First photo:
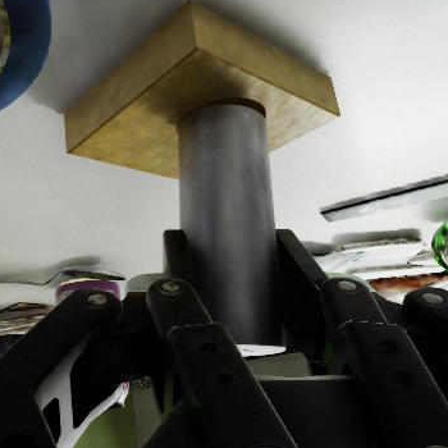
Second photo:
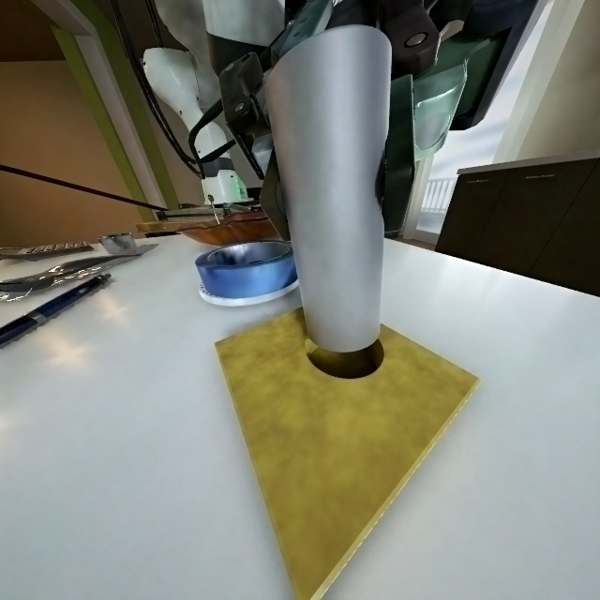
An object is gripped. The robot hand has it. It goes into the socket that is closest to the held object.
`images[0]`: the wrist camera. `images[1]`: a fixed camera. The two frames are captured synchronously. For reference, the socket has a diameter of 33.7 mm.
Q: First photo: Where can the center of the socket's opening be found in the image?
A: [220, 123]
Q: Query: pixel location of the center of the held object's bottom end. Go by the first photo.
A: [221, 129]
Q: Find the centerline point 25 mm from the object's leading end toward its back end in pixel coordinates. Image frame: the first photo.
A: [224, 193]
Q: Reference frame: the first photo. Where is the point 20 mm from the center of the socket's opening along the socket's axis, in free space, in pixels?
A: [228, 171]
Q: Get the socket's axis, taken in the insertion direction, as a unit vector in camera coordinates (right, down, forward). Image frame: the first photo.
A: [-0.10, -0.95, 0.30]
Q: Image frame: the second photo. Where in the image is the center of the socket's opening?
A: [342, 344]
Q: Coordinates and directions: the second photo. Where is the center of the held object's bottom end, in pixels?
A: [341, 327]
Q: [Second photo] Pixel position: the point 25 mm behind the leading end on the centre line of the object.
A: [338, 275]
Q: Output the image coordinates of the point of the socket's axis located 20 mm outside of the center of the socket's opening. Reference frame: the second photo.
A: [345, 307]
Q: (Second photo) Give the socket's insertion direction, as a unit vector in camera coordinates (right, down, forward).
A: [0.07, 0.86, 0.51]
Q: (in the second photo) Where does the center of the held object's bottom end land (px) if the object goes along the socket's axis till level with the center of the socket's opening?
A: [341, 336]
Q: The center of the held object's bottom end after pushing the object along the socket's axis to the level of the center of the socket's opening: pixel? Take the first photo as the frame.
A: [219, 116]
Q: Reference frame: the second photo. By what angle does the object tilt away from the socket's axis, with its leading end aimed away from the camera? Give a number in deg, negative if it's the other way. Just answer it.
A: -3
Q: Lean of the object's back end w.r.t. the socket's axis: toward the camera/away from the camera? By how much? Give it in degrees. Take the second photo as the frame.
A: 3 degrees away
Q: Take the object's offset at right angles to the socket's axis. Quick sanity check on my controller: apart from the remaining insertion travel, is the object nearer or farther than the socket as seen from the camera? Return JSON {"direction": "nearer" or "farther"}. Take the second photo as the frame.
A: {"direction": "farther"}
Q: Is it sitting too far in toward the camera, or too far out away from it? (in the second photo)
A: Too far out away from it
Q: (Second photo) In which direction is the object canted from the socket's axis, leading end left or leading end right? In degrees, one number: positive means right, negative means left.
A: +6
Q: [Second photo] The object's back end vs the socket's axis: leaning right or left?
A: Left
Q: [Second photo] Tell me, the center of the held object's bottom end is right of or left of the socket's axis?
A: Left
